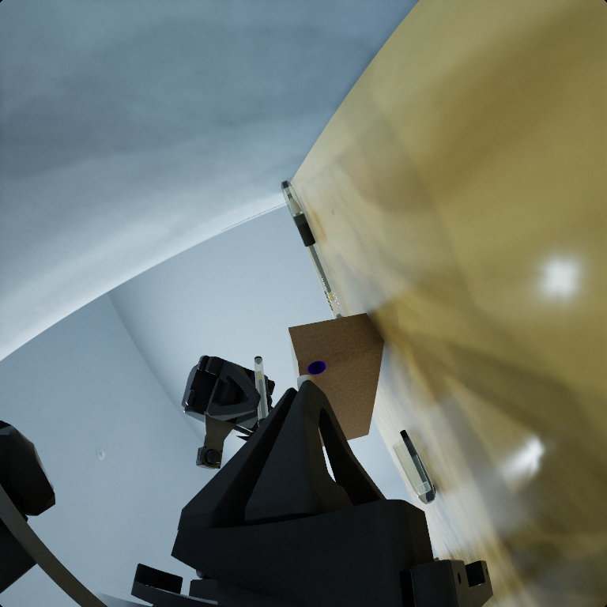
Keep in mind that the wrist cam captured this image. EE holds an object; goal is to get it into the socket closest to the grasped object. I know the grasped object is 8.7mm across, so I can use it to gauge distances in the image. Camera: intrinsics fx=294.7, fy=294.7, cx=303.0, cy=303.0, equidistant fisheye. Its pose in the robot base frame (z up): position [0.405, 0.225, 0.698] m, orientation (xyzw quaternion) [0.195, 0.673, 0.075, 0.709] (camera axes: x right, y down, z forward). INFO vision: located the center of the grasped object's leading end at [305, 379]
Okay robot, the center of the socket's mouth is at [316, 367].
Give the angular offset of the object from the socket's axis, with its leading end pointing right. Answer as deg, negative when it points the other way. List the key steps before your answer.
Leading end at [305, 379]
10 mm back along its center line: [306, 397]
If it were straight, that would be at [310, 395]
The difference has a component of 4.1 px left
At about 2.14 px/mm, that's 4.1 / 2.14 = 1.9 mm
Its tail end leans asin(1.9 / 10) = 11° that way, so its leading end points right
Answer: 11

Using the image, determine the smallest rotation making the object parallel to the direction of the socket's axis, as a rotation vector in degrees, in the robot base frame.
[-8, -8, 3]

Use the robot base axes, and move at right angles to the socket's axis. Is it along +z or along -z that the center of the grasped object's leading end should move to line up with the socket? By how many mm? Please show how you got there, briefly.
Move right ≈ 7.0 mm, along [0.08, 0.08, -0.99]
Move farther from the camera ≈ -0.7 mm, along [0.71, 0.70, 0.11]
z: 7.0 × -0.99 + -0.7 × 0.11 = -7.0 mm
Answer: 7.0 mm -z

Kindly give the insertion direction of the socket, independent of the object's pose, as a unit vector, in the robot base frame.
[0.70, -0.71, 0.00]

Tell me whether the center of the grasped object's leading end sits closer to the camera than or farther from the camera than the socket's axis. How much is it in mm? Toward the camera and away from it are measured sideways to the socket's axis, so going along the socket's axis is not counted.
0.7 mm farther

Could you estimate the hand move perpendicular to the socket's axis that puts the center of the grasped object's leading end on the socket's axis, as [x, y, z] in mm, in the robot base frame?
[0.0, 0.0, -7.1]

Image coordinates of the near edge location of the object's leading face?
[303, 374]

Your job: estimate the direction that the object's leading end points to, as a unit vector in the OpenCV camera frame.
[-0.03, -0.64, 0.77]

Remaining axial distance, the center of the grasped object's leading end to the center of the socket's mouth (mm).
4.8 mm

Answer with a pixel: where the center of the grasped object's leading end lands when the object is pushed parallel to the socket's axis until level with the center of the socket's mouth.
[303, 373]
